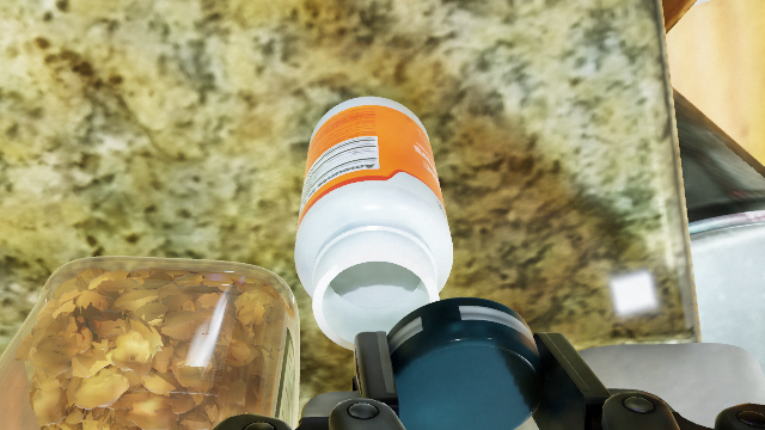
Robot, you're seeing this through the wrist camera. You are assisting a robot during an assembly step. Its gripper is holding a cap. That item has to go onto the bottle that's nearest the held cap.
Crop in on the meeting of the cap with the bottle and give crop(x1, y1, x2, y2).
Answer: crop(270, 30, 670, 430)
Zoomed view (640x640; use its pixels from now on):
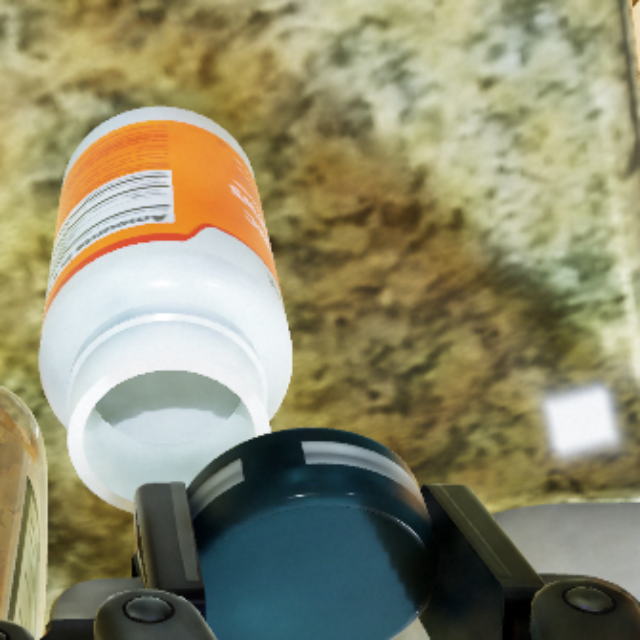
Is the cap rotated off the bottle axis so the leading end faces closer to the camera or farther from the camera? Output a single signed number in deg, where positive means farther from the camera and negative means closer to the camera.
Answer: -4
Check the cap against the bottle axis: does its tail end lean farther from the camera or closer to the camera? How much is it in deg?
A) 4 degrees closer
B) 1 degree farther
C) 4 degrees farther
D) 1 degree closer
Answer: C
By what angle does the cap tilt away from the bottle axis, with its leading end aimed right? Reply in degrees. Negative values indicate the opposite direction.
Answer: -1
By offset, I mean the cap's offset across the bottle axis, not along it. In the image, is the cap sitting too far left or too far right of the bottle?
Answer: Right
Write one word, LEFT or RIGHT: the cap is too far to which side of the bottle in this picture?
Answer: RIGHT
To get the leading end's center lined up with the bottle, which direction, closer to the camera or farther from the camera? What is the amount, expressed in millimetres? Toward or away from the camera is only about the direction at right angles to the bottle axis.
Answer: 1.8 mm farther
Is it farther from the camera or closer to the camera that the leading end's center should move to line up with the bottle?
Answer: Farther
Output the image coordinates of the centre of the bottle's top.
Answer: [169, 441]
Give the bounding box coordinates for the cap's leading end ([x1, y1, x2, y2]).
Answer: [174, 425, 419, 601]
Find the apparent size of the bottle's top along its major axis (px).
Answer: 203
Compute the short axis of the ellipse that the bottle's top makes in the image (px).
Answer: 161
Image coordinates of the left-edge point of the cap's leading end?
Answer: [175, 533]
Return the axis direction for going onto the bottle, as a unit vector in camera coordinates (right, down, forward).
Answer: [-0.03, -0.51, 0.86]
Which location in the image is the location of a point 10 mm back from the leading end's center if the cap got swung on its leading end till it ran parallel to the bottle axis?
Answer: [306, 565]
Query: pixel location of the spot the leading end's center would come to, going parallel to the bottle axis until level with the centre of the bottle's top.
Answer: [280, 421]
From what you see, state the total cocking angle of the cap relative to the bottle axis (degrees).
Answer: 4
